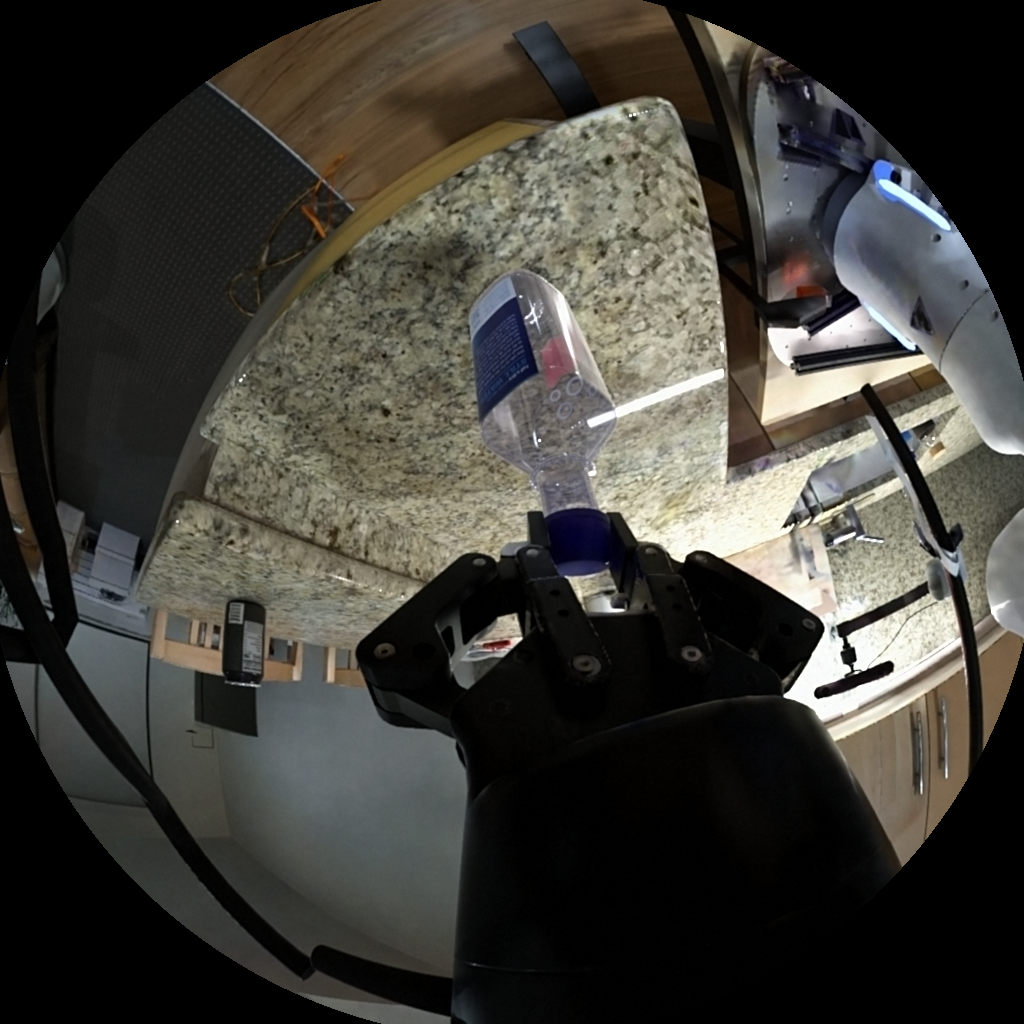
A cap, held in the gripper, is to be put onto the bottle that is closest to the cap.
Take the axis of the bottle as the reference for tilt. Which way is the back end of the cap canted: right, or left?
It's canted left.
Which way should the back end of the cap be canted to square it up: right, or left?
It should be canted right.
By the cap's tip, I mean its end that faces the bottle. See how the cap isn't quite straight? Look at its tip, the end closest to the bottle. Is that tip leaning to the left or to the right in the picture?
Right
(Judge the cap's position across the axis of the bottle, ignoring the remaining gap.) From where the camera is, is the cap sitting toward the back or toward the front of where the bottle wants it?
back
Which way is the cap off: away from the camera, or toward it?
away
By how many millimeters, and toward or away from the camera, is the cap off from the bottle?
3 mm away from the camera.
